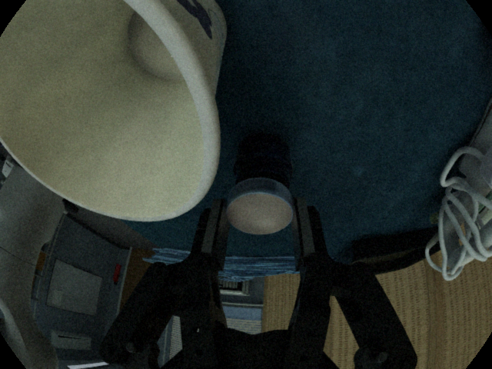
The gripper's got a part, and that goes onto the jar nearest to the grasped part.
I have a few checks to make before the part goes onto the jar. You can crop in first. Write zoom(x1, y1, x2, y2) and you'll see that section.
zoom(210, 140, 310, 240)
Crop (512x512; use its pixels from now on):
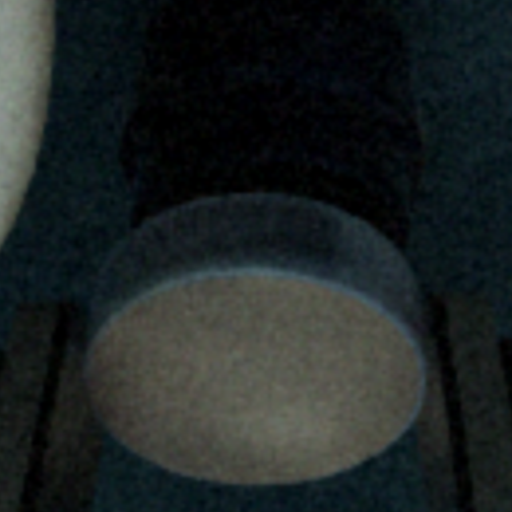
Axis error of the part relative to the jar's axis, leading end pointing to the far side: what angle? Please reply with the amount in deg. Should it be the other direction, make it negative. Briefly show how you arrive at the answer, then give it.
If it were straight, the part would be seen about 60° from end-on
It's seen about 48° from end-on
Its back end leans 60 - 48 = 12° to the near side, so its leading end points to the far side
So: 12
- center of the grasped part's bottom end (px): (256, 316)
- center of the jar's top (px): (270, 239)
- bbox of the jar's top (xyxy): [131, 150, 410, 309]
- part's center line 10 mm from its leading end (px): (254, 379)
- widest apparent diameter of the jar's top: 279 px
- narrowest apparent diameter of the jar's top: 159 px
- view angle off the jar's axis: 56°
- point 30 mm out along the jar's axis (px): (264, 456)
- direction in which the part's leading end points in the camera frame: [0.06, -0.68, 0.73]
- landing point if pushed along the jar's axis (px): (258, 239)
